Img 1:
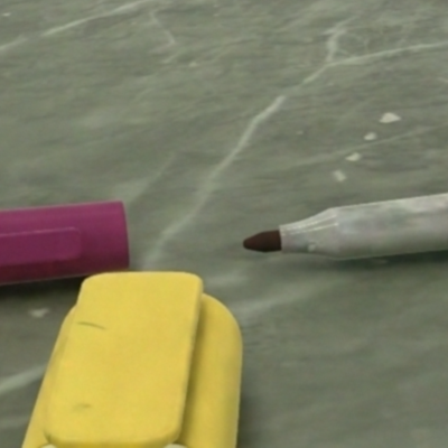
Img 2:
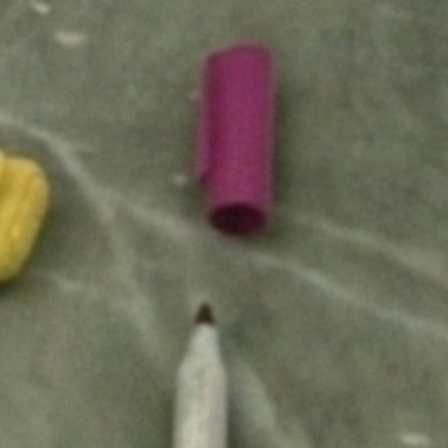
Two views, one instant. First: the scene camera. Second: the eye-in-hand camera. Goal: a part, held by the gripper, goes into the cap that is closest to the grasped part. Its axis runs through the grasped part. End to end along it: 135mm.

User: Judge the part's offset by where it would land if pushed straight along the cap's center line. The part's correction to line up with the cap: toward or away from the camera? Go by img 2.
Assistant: Toward

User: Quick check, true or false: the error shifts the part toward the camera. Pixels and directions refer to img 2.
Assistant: False

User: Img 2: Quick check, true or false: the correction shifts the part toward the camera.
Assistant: True

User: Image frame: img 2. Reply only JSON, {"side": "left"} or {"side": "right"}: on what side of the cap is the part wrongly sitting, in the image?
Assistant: {"side": "left"}

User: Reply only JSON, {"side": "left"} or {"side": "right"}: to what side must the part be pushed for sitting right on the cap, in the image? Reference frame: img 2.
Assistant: {"side": "right"}
